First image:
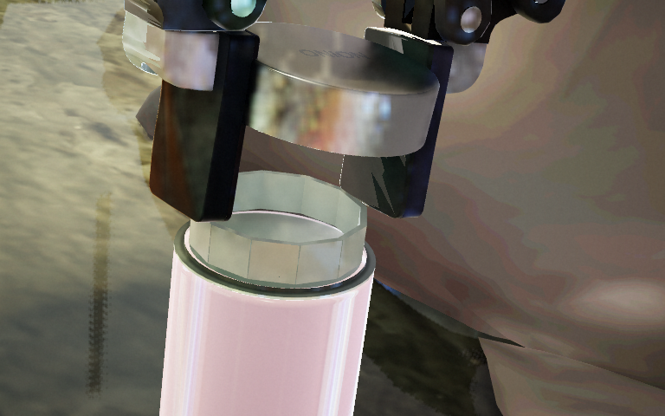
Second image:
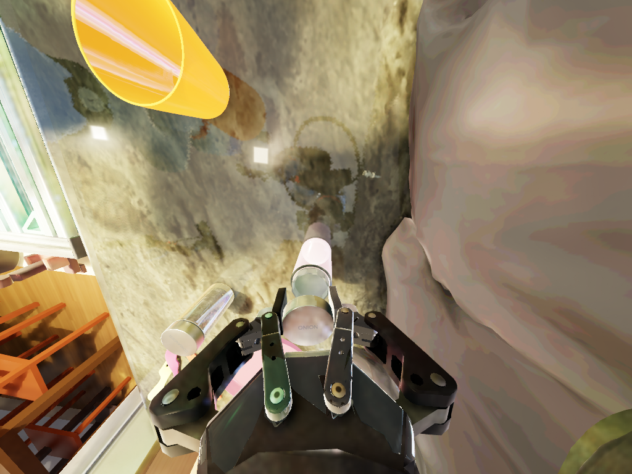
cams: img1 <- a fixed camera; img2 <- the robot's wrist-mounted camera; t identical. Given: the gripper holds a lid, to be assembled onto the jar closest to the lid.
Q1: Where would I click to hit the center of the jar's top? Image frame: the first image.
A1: (281, 205)
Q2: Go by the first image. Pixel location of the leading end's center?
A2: (318, 116)
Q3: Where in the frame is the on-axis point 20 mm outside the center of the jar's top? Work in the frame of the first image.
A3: (291, 117)
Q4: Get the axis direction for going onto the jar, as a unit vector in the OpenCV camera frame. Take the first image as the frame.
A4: [-0.12, 0.91, 0.40]
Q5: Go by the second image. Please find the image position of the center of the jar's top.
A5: (310, 289)
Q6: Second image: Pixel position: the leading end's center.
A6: (307, 315)
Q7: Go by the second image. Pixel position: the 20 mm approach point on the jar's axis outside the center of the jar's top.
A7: (308, 303)
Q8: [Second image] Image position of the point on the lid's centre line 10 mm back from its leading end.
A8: (307, 324)
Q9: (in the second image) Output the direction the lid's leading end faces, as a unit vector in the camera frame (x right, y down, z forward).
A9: [-0.05, -0.35, 0.94]
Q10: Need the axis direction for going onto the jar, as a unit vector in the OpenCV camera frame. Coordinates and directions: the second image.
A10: [0.07, -0.34, 0.94]
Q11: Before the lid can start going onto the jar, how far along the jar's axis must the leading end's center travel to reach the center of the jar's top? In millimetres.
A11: 24.0 mm
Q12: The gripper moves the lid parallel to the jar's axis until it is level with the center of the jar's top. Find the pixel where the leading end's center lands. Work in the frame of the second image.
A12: (310, 297)
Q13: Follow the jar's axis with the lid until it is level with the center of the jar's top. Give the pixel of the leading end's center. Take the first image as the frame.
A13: (305, 225)
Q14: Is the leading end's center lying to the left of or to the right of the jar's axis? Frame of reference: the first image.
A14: right
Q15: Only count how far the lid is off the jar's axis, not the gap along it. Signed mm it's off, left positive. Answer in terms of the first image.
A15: -5.4 mm
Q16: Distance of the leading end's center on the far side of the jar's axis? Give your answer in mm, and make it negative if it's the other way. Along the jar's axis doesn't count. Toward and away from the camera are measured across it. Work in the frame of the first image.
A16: -8.1
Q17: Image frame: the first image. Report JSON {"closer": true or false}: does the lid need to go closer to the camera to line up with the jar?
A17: {"closer": false}
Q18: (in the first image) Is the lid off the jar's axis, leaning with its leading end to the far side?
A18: no
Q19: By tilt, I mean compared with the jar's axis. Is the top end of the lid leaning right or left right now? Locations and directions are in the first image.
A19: Right
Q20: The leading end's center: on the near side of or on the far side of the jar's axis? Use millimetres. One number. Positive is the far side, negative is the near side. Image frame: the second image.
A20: 9.7
